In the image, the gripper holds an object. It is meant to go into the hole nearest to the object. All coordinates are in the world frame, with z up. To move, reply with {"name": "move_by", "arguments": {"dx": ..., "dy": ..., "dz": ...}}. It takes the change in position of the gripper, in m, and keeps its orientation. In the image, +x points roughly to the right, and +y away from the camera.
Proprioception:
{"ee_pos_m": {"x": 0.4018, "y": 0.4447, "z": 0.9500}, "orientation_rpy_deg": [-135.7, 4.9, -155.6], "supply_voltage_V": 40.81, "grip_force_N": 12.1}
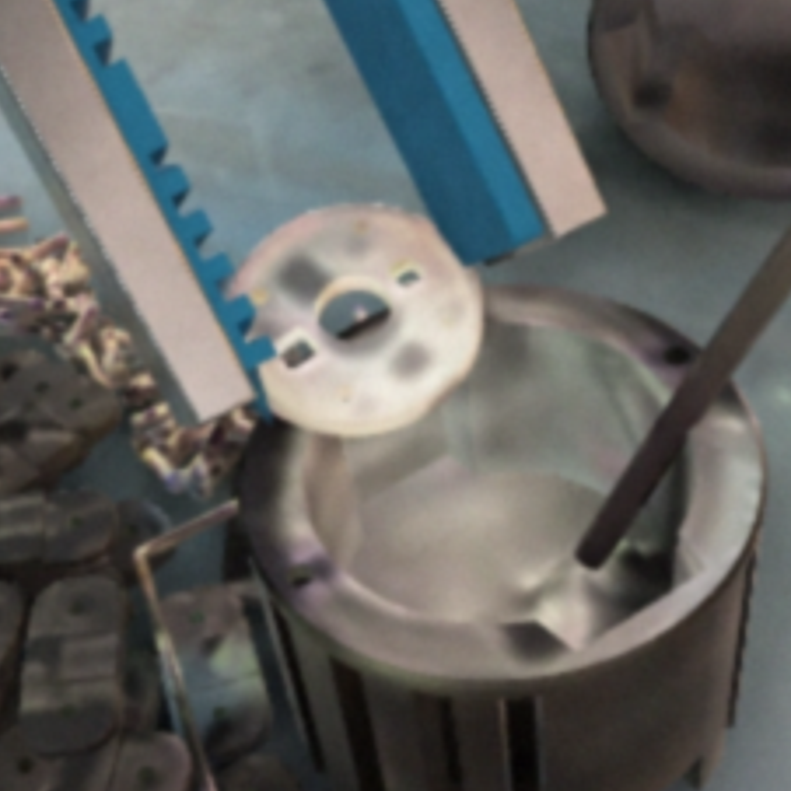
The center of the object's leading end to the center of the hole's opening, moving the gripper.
{"name": "move_by", "arguments": {"dx": 0.0123, "dy": -0.0160, "dz": -0.0051}}
